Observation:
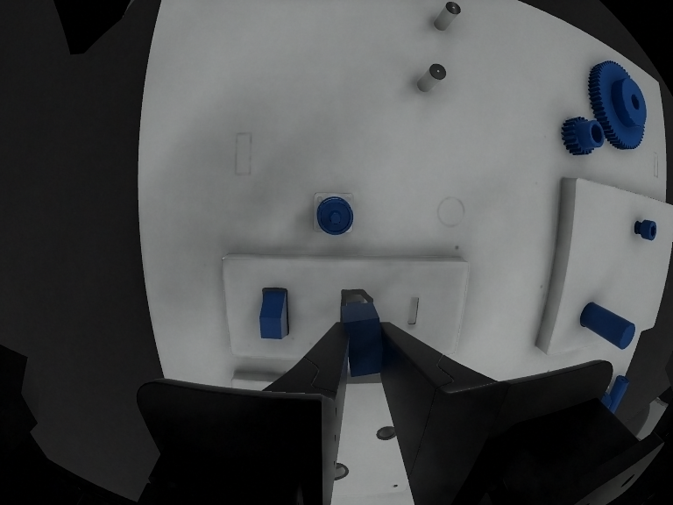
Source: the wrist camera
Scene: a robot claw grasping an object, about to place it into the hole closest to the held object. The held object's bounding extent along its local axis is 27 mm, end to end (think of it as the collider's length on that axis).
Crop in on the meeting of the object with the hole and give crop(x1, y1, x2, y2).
crop(300, 260, 420, 380)
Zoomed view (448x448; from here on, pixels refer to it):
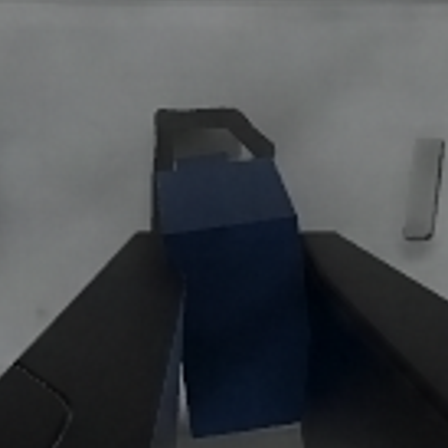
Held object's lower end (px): [217, 223]
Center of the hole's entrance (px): [211, 198]
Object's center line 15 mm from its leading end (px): [230, 279]
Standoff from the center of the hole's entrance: 13.3 mm
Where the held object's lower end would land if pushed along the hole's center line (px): [205, 179]
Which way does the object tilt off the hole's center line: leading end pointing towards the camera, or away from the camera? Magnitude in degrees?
3° away
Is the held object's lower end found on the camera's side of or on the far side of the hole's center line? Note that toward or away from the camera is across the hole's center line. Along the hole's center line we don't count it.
Camera's side
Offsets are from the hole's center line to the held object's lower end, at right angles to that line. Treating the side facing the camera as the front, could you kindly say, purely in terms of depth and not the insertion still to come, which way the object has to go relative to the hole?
Toward the back
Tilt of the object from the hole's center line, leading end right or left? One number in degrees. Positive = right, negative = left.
0
